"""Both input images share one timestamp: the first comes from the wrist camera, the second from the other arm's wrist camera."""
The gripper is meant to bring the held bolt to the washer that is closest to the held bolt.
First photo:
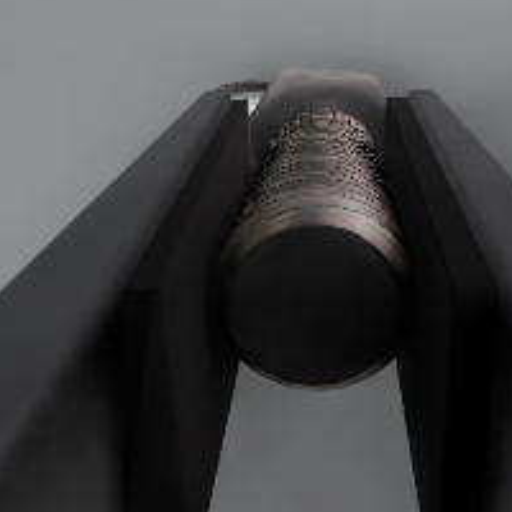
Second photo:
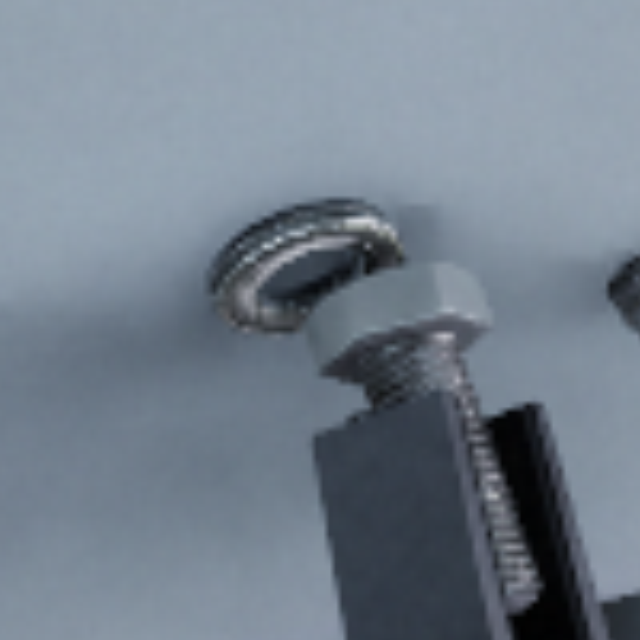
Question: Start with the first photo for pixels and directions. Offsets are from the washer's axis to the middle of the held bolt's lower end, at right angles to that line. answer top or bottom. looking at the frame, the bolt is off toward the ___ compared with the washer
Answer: top
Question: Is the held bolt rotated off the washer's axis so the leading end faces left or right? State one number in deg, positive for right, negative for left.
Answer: -4
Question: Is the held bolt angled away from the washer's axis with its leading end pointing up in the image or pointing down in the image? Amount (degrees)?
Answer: 10 degrees up
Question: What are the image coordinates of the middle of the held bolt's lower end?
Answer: (323, 147)
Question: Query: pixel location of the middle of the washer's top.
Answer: (251, 172)
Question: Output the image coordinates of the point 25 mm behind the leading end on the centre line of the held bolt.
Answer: (321, 182)
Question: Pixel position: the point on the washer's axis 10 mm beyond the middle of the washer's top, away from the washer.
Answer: (240, 176)
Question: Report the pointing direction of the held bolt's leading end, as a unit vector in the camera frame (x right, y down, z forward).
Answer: [-0.02, -0.24, 0.97]
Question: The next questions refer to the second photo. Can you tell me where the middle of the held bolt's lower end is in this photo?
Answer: (388, 296)
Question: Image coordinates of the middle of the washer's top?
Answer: (311, 281)
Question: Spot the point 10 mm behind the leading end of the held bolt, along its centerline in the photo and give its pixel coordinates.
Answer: (403, 342)
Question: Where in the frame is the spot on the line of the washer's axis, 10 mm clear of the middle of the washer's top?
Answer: (331, 322)
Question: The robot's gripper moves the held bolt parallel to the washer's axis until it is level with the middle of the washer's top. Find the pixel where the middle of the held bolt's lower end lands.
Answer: (380, 280)
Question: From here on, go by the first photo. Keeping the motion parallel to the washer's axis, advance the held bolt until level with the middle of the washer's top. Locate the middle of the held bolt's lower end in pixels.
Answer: (324, 146)
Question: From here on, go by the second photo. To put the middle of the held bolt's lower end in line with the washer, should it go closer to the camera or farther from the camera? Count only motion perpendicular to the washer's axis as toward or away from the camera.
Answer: closer
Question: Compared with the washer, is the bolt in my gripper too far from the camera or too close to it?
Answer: It's too far from the camera.
